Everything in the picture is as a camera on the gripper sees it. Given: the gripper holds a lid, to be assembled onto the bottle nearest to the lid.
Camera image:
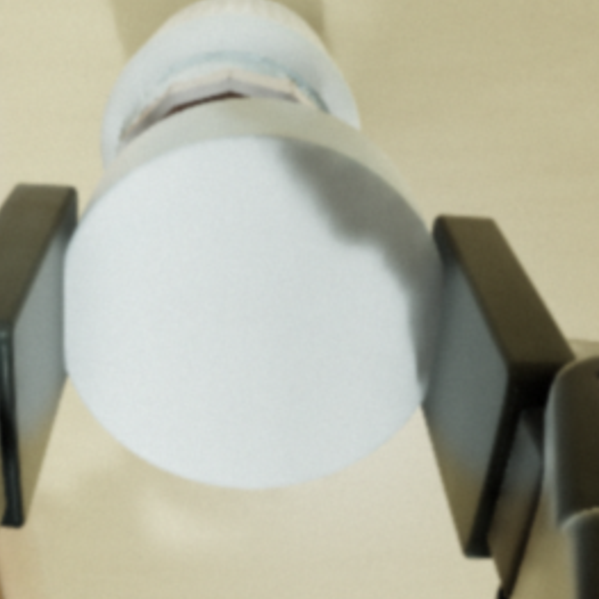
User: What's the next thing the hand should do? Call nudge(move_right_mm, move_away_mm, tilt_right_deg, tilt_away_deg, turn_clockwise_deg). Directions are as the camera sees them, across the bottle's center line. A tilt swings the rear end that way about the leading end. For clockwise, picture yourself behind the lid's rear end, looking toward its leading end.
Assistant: nudge(-3.2, -0.1, 0, -3, 0)
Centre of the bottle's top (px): (231, 199)
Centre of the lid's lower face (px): (252, 269)
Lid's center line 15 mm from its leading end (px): (251, 322)
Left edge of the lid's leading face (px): (77, 263)
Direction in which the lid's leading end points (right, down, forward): [-0.03, -0.32, 0.95]
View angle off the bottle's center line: 16.4°
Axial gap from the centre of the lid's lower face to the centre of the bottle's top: 31 mm
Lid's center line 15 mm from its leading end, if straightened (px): (253, 317)
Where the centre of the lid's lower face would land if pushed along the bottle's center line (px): (251, 200)
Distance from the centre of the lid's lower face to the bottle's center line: 3 mm
